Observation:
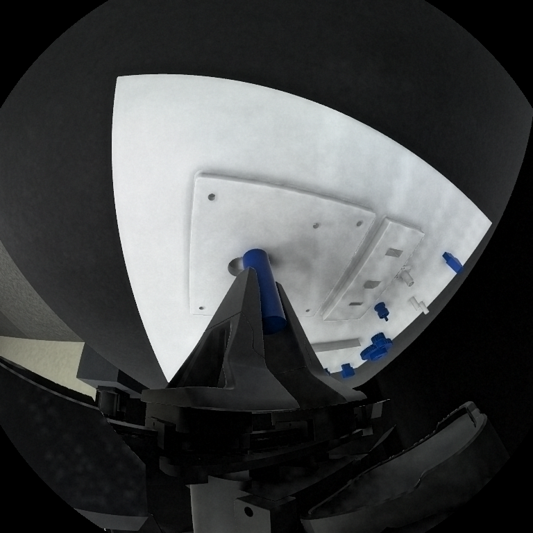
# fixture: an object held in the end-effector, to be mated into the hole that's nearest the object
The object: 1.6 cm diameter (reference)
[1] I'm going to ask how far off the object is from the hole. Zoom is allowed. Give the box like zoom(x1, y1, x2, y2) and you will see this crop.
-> zoom(190, 220, 320, 350)
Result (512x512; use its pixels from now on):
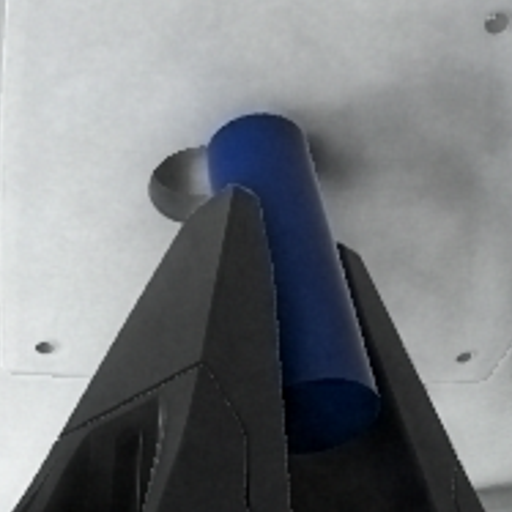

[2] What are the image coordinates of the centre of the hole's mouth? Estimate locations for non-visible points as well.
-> (202, 188)

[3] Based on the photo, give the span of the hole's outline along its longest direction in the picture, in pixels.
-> 106 px

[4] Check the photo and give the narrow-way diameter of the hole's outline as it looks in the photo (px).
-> 78 px

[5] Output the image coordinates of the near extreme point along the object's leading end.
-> (251, 111)

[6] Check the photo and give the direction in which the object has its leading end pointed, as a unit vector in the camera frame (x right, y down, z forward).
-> [-0.17, -0.66, 0.73]

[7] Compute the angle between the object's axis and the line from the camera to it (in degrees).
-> 40 degrees

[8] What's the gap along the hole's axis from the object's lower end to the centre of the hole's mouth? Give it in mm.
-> 0.4 mm

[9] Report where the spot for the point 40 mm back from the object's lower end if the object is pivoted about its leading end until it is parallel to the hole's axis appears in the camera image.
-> (297, 363)

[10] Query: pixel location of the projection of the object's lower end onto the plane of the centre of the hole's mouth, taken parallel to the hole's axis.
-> (256, 150)

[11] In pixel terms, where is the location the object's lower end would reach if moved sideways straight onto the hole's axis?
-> (203, 189)

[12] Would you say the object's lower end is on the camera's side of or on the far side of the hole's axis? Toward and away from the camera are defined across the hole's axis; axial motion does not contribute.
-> camera's side

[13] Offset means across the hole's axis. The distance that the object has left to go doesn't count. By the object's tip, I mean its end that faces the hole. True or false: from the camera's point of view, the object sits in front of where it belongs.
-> True

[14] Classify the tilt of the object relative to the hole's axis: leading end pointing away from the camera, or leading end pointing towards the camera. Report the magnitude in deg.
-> away, 1 degree

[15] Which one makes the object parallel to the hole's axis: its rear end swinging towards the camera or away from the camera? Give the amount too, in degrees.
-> away, 1 degree
